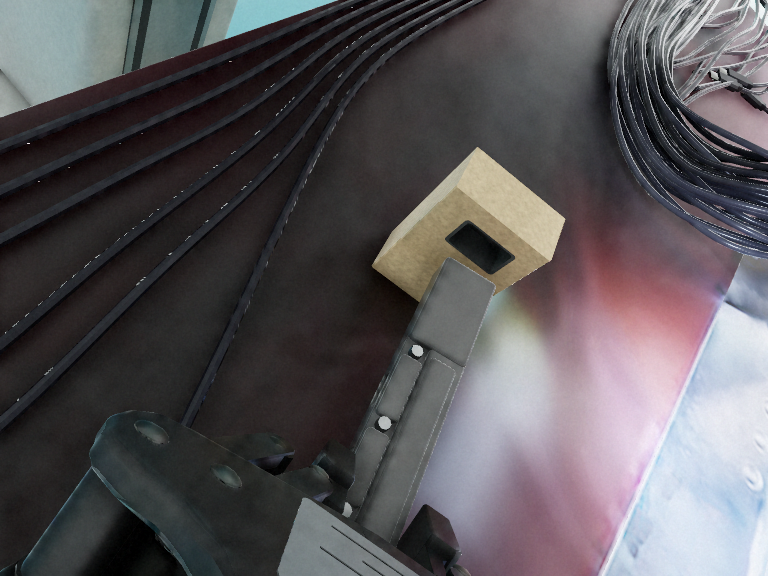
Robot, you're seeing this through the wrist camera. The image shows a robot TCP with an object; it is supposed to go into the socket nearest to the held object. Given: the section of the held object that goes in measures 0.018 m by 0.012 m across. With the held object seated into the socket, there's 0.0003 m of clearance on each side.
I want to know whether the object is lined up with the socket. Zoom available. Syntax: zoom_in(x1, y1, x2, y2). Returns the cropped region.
zoom_in(310, 90, 670, 450)
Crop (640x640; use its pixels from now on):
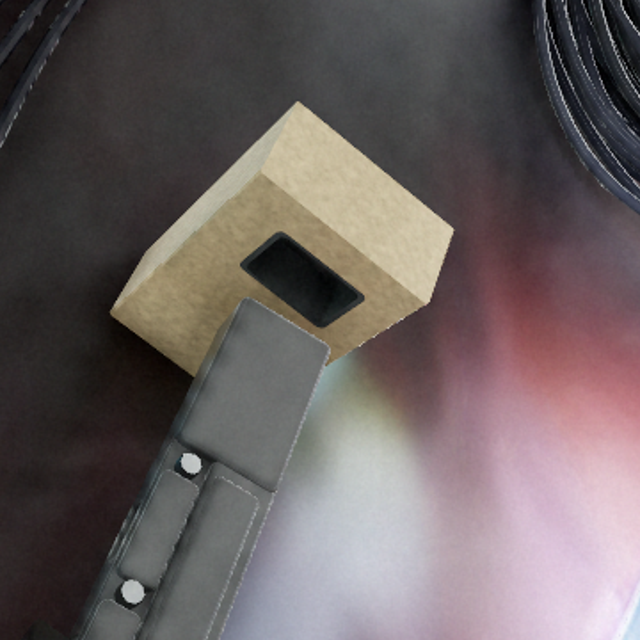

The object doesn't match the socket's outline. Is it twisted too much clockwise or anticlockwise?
anticlockwise

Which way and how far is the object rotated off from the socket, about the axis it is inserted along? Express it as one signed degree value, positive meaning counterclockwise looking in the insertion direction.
+8°

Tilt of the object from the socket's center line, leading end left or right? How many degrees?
Left, 1°

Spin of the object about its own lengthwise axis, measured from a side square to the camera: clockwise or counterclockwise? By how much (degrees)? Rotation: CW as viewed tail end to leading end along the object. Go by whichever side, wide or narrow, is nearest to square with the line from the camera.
Clockwise, 13°

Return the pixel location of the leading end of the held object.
(275, 335)

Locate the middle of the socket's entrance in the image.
(301, 281)

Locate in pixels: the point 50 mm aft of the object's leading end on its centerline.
(173, 569)

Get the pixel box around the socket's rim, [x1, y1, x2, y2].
[244, 234, 360, 325]

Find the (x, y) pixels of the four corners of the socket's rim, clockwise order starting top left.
(244, 267), (282, 234), (360, 296), (318, 325)

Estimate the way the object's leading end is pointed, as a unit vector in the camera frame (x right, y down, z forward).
[0.38, -0.70, 0.60]

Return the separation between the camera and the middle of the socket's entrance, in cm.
19.6 cm

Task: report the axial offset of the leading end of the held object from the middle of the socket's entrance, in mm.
15.3 mm

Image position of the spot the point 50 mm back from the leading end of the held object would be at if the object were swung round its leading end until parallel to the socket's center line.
(168, 570)
